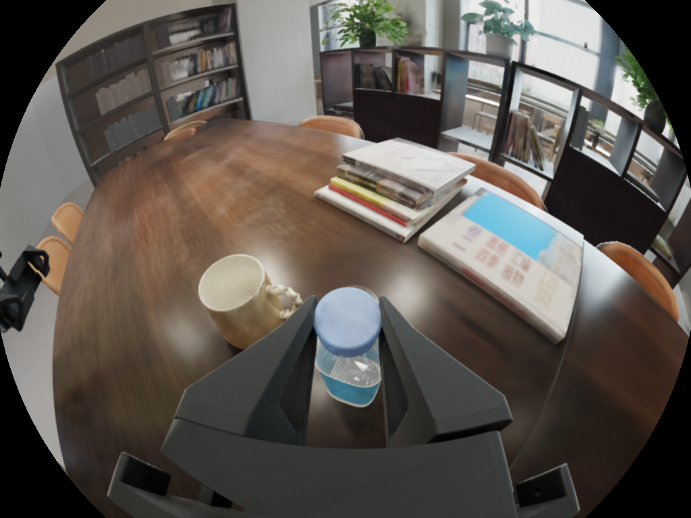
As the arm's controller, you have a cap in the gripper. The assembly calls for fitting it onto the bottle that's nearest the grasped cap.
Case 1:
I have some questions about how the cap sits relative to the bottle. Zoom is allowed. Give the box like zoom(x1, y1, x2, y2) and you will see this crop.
zoom(290, 240, 440, 390)
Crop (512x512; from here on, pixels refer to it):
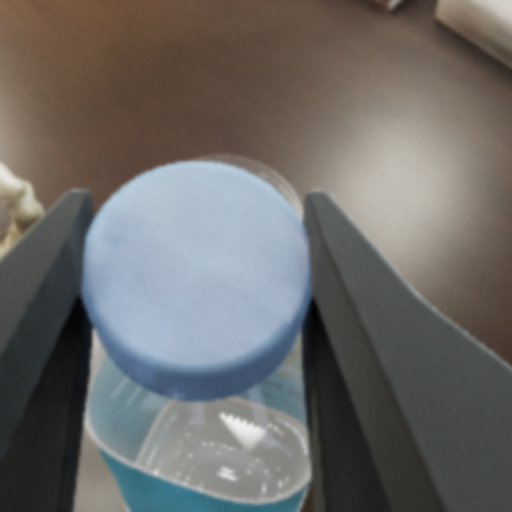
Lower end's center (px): x=197, y=299
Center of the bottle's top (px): x=221, y=217
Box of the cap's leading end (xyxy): [92, 203, 303, 402]
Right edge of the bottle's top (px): x=305, y=215
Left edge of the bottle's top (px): x=137, y=219
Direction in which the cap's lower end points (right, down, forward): [0.02, 0.56, 0.83]
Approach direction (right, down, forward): [0.03, 0.71, 0.71]
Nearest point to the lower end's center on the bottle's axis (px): x=221, y=201
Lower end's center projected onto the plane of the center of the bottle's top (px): x=198, y=313
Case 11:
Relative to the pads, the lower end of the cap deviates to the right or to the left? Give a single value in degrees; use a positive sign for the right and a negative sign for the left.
0
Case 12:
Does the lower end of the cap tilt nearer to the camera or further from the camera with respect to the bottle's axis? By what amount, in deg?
Further, 11°
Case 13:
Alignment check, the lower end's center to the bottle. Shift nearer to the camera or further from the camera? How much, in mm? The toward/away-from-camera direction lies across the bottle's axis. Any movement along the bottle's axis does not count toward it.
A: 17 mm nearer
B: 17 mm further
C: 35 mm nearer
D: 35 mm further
B
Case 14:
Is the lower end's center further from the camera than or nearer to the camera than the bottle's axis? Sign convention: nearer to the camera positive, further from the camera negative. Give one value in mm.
17
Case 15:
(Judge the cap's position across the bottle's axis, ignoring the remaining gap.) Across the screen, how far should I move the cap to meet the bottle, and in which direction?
4 mm to the right
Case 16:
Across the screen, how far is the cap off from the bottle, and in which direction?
4 mm to the left
